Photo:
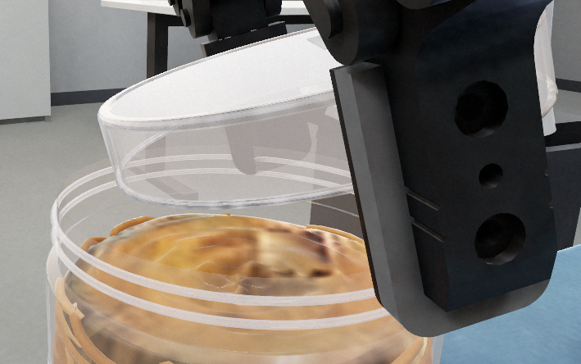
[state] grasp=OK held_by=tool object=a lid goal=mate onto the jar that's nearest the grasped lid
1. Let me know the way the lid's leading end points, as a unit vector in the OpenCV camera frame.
[0.26, 0.94, 0.22]

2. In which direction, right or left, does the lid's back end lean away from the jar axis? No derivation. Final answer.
left

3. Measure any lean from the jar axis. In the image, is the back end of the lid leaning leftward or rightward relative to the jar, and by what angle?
Leftward, 16°

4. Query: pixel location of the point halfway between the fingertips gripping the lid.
[341, 232]

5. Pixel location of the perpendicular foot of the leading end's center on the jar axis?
[247, 121]

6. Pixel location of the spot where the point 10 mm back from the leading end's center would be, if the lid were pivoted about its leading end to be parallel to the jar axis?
[318, 74]

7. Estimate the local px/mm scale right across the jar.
4.8

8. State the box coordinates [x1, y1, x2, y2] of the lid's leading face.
[115, 65, 556, 210]

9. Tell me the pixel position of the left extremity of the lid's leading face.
[123, 164]

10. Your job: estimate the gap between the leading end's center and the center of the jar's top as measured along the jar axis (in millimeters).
18

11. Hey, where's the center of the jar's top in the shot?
[242, 205]

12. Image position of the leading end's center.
[314, 124]

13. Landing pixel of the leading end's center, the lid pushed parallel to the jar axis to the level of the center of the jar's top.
[307, 209]

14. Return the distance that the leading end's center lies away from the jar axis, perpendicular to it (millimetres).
13
